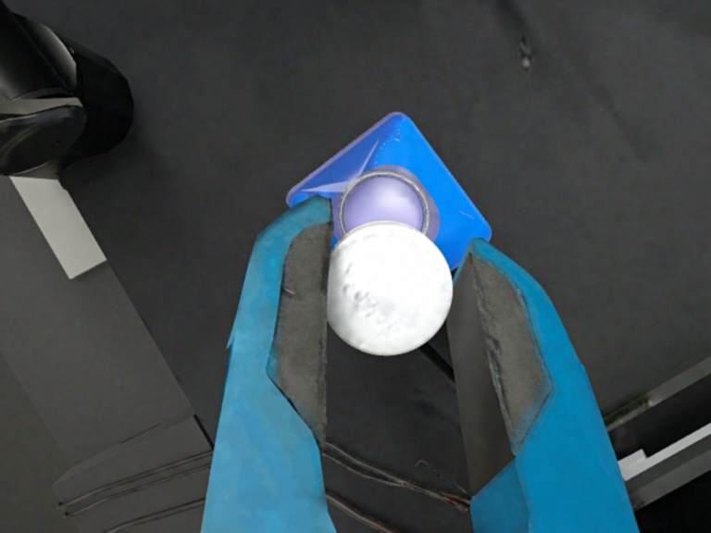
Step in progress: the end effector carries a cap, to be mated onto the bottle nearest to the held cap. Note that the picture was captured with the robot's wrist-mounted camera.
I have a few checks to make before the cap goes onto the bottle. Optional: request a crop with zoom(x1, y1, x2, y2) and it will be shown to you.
zoom(260, 90, 610, 440)
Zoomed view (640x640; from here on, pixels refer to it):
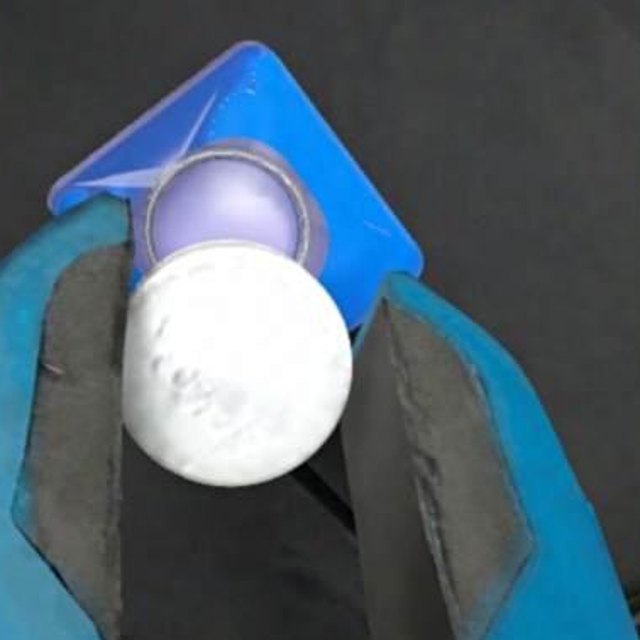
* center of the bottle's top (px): x=227, y=231
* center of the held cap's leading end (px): x=226, y=350
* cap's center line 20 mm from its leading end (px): x=229, y=366
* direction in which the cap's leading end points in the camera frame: [0.03, -0.10, 0.99]

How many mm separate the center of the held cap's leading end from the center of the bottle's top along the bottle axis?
Can't tell exactly from nearly end-on: roughly 12 to 33 mm. A look from the side would settle it.
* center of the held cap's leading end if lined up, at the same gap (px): x=228, y=236
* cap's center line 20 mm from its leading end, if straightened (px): x=228, y=371
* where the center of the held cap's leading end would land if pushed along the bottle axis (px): x=224, y=334

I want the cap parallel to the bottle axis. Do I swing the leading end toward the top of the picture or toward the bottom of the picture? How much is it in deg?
up, 2°

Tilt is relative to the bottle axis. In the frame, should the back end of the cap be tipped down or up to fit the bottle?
down

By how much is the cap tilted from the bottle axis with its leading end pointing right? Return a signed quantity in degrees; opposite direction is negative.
0

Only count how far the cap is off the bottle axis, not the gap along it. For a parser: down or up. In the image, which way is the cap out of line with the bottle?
down

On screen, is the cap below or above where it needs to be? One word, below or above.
below
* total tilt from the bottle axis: 2°
